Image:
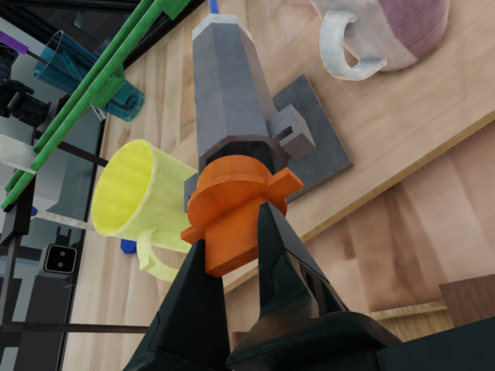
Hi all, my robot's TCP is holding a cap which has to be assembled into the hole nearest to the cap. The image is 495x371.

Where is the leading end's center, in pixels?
(235, 181)
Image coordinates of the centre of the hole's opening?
(243, 170)
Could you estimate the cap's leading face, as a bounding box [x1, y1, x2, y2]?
[199, 153, 270, 204]
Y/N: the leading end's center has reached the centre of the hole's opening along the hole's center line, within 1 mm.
no
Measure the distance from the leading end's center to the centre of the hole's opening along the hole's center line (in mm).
9.7
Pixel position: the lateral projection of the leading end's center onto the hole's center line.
(246, 183)
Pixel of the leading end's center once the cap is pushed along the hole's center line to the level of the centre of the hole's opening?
(233, 167)
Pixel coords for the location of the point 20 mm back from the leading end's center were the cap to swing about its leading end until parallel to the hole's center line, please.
(239, 212)
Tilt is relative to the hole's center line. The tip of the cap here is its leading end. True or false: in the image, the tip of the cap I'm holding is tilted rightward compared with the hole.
True
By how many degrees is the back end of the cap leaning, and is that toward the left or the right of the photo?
3°, toward the left.
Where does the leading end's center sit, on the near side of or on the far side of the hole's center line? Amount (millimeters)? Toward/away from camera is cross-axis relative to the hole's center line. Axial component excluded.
2.9 mm to the near side
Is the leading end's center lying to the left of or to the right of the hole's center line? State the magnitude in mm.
5.3 mm left
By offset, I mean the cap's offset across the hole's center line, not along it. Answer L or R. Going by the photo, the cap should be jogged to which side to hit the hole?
R
